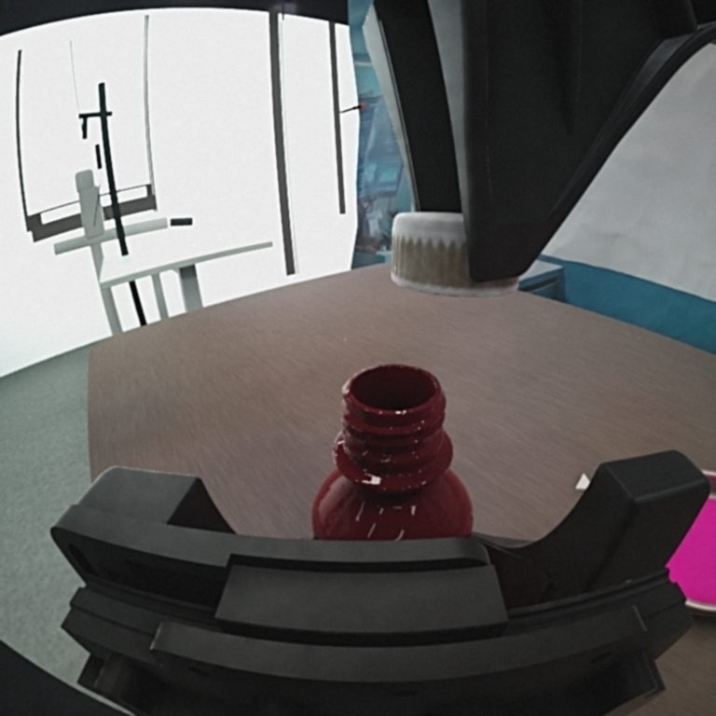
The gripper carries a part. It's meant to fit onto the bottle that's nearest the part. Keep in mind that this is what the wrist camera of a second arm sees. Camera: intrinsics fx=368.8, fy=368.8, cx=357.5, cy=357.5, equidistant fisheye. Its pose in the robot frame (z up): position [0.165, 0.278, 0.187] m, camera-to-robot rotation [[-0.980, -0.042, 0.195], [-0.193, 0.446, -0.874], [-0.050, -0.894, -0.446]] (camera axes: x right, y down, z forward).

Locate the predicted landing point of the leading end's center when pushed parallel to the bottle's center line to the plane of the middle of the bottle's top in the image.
(449,374)
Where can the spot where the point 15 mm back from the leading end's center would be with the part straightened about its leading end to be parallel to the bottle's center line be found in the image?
(456,217)
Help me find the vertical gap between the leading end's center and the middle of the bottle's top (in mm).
25.4 mm
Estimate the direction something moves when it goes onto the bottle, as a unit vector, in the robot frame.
[0.00, 0.00, -1.00]
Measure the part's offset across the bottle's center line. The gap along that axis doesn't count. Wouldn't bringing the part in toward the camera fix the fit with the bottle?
Yes
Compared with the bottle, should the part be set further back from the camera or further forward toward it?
Further forward
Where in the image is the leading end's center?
(455,279)
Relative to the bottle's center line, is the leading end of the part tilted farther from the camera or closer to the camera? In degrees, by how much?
closer, 1.3°
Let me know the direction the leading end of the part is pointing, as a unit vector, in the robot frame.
[0.02, 0.02, -1.00]
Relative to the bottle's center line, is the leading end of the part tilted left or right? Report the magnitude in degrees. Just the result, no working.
left, 1.4°
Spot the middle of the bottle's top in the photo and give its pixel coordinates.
(393,385)
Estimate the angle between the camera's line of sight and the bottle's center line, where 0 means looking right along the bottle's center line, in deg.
59.1°
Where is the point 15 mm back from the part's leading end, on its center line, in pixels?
(457,216)
